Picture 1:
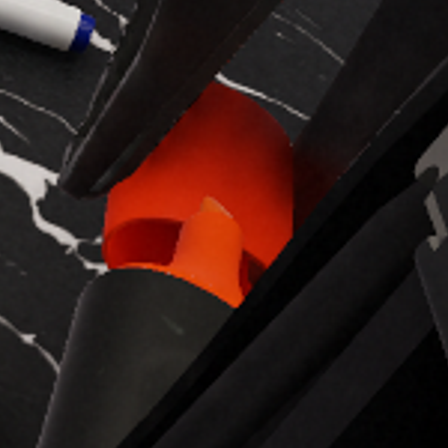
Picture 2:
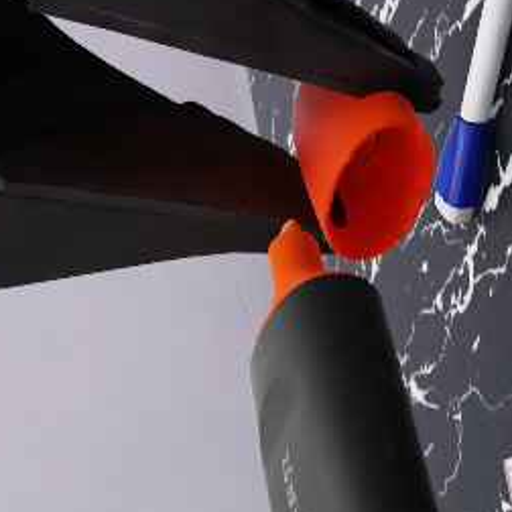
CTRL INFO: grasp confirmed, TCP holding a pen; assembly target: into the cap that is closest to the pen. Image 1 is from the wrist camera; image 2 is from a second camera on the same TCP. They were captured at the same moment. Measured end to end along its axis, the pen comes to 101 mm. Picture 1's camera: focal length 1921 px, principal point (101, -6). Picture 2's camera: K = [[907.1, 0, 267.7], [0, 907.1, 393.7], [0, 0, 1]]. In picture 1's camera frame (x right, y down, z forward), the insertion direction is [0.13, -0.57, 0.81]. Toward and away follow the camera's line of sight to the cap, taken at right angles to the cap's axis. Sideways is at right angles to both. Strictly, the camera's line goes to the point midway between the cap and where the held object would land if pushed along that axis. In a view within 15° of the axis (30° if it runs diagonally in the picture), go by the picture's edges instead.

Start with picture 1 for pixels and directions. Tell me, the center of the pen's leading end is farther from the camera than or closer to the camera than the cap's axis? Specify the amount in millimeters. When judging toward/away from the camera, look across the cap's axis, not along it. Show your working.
Picture 1: leading end at (218, 204), cap at (194, 277)
Picture 2: leading end at (287, 224), cap at (378, 195)
Let g be the gap along the axis, d the offset away from picture 1's camera, and s the offset to the right in picture 1
s ≈ 1.8 mm
In picture 1 it looks -9.4 mm out along the axis: 0.69 g + 0.72 d = -9.4
In picture 2 it looks -14.8 mm across the axis (right is positive): 0.97 d + 0.24 s = -14.8
Solving: g = 2.8 mm, d = -15.7 mm
=> 15.7 mm closer
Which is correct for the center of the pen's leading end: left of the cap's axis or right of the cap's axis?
Right
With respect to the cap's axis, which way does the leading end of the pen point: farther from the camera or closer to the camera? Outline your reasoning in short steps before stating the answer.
Leading end at (218, 204)
20 mm back along its center line: (196, 306)
If it were straight, that would be at (204, 317)
The difference has a component of 9.8 px closer to the camera
At about 6.18 px/mm, that's 9.8 / 6.18 = 1.6 mm
Its back end leans asin(1.6 / 20) = 5° that way, so its leading end points farther from the camera
=> Farther
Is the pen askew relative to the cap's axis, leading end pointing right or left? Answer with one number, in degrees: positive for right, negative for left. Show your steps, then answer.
Leading end at (218, 204)
20 mm back along its center line: (196, 306)
If it were straight, that would be at (204, 317)
The difference has a component of 9.6 px left
At about 8.6 px/mm, that's 9.6 / 8.6 = 1.1 mm
Its back end leans asin(1.1 / 20) = 3° that way, so its leading end points right
=> 3
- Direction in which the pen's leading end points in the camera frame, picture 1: [0.18, -0.50, 0.85]
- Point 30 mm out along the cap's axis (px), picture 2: (436, 311)
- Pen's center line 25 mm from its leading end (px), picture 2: (311, 334)
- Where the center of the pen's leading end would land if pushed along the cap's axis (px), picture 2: (284, 214)
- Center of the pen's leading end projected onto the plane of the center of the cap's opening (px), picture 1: (220, 189)
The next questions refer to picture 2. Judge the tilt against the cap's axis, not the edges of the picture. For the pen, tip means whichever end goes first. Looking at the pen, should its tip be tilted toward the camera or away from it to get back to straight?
away
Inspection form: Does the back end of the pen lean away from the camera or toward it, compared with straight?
The back end leans 2° away from the camera.
